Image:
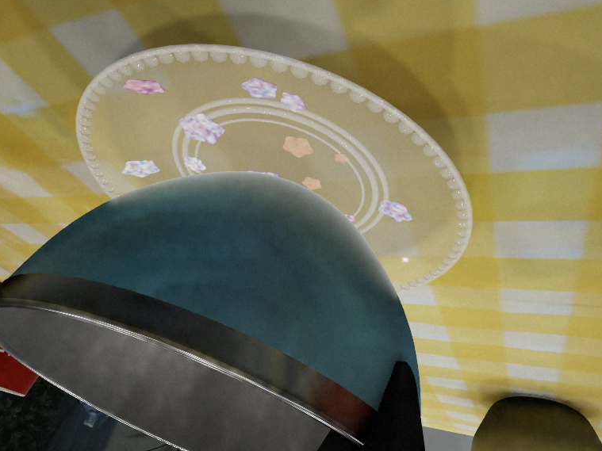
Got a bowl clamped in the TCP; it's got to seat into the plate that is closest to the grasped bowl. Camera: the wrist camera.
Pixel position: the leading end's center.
[277, 238]
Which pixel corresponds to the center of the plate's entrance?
[267, 214]
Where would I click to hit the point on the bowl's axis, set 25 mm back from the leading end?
[251, 295]
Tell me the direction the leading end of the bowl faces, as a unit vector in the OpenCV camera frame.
[0.32, -0.74, 0.59]
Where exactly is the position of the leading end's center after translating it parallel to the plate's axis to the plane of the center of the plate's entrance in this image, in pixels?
[282, 222]
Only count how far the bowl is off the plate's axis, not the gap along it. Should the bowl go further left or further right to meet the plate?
left
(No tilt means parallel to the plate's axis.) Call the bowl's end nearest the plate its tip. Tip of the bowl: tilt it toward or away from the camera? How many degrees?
Toward, 6°
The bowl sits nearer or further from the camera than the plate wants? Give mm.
Further, 1.9 mm.
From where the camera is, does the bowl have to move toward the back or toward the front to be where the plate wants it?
front
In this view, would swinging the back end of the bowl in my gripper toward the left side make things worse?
Yes
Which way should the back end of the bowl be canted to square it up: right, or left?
It should be canted right.
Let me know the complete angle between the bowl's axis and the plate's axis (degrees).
8
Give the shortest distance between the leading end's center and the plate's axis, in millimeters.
6.6
